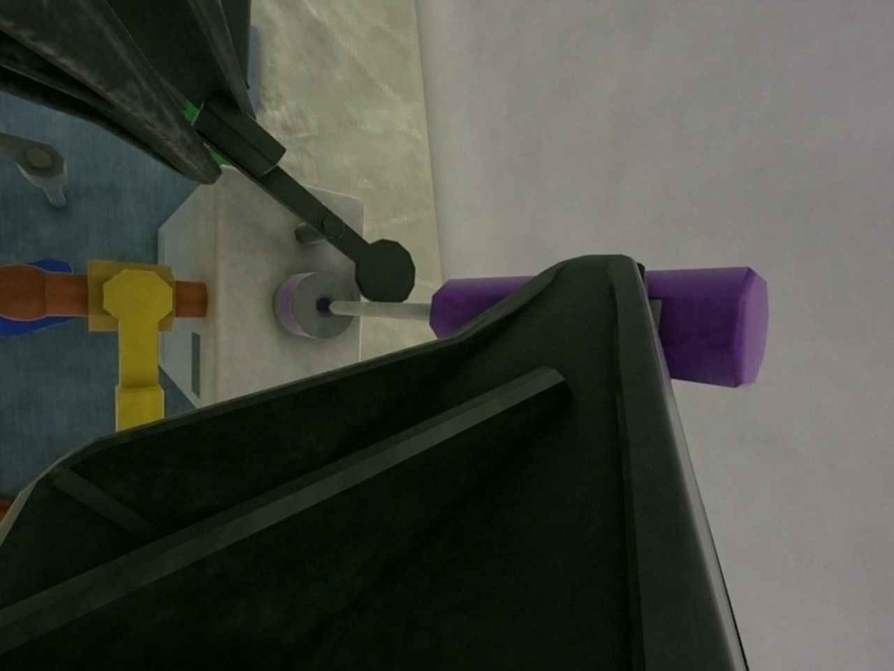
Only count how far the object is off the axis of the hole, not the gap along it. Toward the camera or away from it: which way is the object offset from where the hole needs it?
Toward
